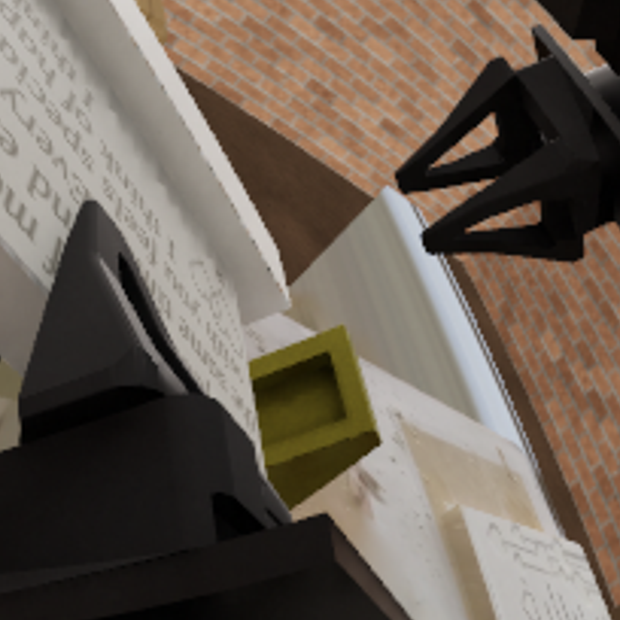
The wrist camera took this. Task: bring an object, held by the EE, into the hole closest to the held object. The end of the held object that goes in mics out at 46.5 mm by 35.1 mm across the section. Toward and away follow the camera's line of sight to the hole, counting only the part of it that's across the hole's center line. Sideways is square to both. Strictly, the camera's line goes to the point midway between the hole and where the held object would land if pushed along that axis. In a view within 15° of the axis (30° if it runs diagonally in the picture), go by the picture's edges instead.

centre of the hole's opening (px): (289, 401)
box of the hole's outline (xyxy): [236, 350, 347, 453]
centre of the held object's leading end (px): (234, 298)

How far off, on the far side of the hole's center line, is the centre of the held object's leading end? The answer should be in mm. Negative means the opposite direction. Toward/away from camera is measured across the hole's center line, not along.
2.3
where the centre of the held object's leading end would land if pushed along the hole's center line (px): (299, 389)

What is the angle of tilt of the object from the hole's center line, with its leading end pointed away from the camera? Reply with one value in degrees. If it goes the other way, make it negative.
-3

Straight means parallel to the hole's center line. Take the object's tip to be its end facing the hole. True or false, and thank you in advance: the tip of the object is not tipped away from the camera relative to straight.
True
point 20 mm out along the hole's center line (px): (276, 382)
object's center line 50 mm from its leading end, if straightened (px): (181, 226)

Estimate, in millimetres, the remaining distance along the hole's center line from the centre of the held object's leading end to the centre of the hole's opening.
Can't tell exactly at this size: about 70 to 111 mm. A closer look would settle it.
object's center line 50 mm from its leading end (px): (183, 219)

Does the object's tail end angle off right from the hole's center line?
yes

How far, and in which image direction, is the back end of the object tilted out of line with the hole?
2° to the right
